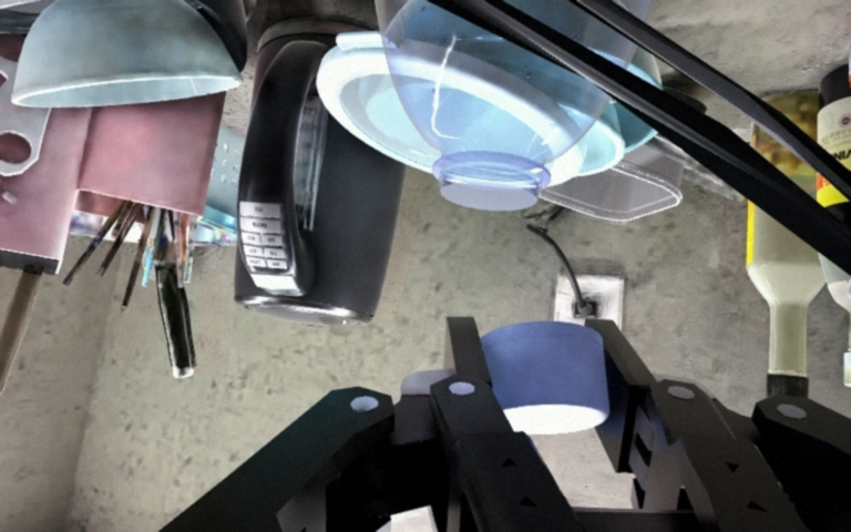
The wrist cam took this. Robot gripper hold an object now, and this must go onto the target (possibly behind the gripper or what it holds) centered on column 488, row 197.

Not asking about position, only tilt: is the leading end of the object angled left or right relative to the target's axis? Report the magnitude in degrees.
8° left

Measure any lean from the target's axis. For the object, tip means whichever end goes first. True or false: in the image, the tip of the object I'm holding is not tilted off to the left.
False

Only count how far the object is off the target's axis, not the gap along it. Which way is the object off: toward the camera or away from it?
Toward the camera, 1.6 mm.

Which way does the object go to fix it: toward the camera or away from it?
Away from the camera, 1.6 mm.

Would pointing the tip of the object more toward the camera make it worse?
No

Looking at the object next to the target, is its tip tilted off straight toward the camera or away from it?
Its tip is tilted off away from the camera.

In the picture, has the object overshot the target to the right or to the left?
It has overshot to the right.
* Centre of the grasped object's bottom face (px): (538,344)
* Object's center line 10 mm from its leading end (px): (541,384)
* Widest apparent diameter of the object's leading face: 126 px
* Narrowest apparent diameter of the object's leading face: 44 px
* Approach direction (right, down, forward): [0.12, -0.98, 0.18]
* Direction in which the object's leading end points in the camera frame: [0.01, -0.89, 0.46]
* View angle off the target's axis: 73°
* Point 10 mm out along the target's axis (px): (484,234)
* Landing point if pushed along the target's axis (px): (550,200)
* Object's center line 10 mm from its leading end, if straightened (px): (534,386)
